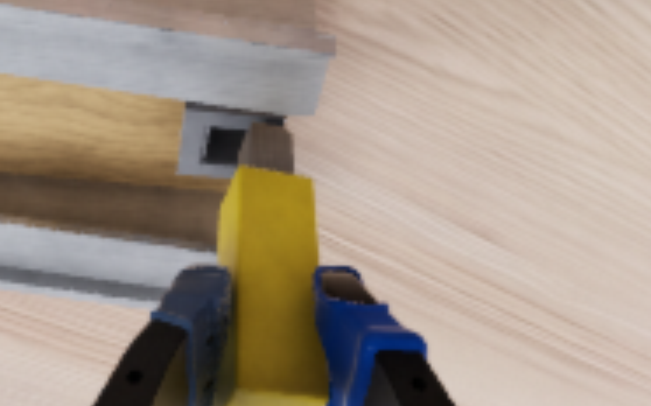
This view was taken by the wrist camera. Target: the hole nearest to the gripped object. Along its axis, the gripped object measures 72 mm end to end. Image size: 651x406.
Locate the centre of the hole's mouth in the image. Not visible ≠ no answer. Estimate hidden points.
(229, 147)

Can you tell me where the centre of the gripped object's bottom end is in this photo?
(264, 135)

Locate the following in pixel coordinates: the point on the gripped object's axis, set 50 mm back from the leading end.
(268, 311)

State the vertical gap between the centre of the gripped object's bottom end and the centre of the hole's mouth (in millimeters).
3.4 mm

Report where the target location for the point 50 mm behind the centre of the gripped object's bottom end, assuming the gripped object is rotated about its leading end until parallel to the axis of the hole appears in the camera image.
(266, 311)

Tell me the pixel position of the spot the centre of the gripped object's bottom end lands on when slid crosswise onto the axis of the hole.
(229, 157)

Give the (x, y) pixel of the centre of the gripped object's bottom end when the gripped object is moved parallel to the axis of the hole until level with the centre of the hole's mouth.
(264, 126)

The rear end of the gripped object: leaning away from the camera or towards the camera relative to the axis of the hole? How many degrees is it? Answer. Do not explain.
0°

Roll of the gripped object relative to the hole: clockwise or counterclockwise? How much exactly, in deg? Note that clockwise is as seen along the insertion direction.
Unclear from this view: probably between 16° clockwise and 14° counterclockwise. I'd look again from closer, or from another side.

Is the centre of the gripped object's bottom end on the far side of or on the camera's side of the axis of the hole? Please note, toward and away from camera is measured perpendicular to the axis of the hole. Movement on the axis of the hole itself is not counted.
camera's side

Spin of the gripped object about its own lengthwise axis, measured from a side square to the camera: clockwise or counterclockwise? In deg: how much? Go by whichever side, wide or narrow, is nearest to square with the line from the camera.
Can't tell exactly from this view: probably between 33° clockwise and 3° clockwise. I'd look again from closer, or from another side.

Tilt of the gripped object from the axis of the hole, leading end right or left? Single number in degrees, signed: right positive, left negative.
0

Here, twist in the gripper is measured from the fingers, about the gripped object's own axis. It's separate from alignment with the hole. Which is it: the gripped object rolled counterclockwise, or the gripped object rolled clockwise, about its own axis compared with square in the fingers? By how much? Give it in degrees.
Unclear from this view: somewhere between 24° clockwise and 6° counterclockwise. I'd look again from closer, or from another side.
